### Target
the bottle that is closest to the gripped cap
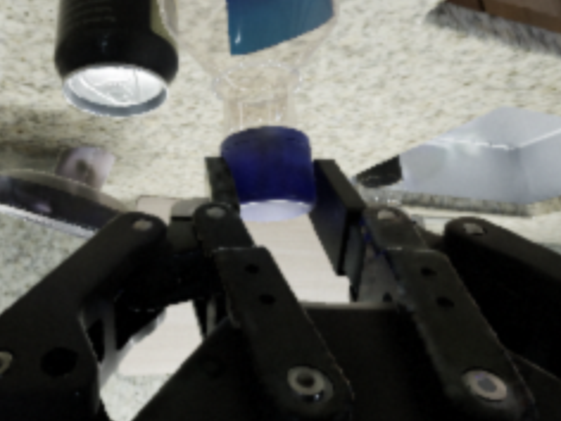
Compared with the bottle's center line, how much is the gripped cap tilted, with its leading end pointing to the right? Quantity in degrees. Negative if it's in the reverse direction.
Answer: 0
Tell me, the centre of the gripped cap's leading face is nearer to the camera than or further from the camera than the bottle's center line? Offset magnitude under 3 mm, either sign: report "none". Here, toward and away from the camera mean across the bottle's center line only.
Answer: none
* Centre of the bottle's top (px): (261, 134)
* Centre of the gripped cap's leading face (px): (263, 145)
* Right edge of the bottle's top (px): (298, 131)
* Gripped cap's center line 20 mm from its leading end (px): (269, 201)
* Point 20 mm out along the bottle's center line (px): (265, 190)
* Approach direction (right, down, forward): [-0.01, -0.92, 0.39]
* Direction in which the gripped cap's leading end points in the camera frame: [-0.01, -0.91, 0.42]
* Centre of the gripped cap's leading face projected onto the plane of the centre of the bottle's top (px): (262, 133)
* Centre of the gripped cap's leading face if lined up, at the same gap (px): (262, 145)
